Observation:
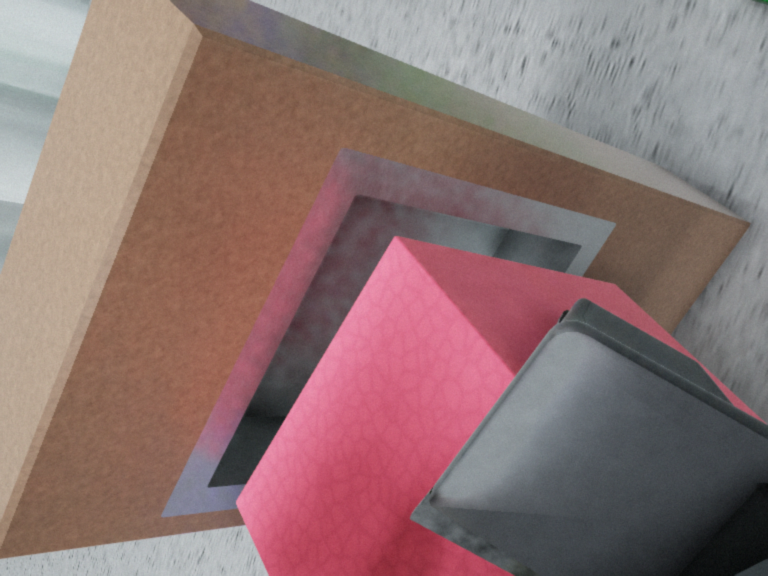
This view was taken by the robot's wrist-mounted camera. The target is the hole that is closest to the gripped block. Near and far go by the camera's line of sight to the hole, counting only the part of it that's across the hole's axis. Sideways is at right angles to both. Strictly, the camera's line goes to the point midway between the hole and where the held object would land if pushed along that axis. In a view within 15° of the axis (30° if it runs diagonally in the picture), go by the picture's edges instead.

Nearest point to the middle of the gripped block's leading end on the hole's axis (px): [434, 389]
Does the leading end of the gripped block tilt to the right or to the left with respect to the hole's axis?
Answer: Right
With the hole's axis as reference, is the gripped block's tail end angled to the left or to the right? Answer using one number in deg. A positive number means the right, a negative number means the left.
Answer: -3.9
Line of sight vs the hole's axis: 56.1°
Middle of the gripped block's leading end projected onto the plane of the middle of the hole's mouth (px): [408, 356]
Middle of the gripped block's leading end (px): [435, 386]
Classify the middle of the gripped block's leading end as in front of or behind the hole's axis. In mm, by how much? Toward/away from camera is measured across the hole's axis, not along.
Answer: 0 mm
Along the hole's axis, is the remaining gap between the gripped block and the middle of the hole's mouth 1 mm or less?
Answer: No
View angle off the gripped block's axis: 58.3°
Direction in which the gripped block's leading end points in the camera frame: [-0.47, -0.61, 0.64]
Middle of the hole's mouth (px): [407, 358]
